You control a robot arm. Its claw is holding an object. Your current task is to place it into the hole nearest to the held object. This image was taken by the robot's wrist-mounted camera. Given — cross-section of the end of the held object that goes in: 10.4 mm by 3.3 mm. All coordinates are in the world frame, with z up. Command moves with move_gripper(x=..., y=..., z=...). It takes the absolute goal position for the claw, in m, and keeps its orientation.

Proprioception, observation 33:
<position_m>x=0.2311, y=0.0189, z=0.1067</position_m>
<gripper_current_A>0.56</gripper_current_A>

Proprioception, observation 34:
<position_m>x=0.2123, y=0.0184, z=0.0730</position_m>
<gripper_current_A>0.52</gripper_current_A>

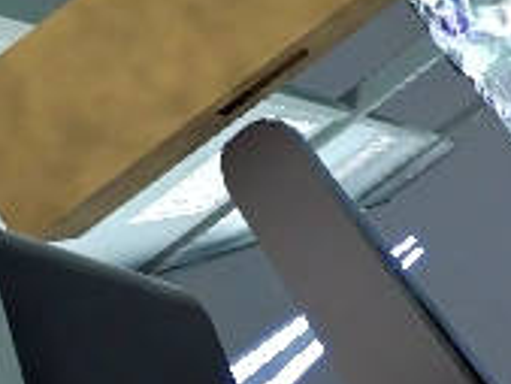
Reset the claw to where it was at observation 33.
move_gripper(x=0.2311, y=0.0189, z=0.1067)
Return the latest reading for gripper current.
0.52 A
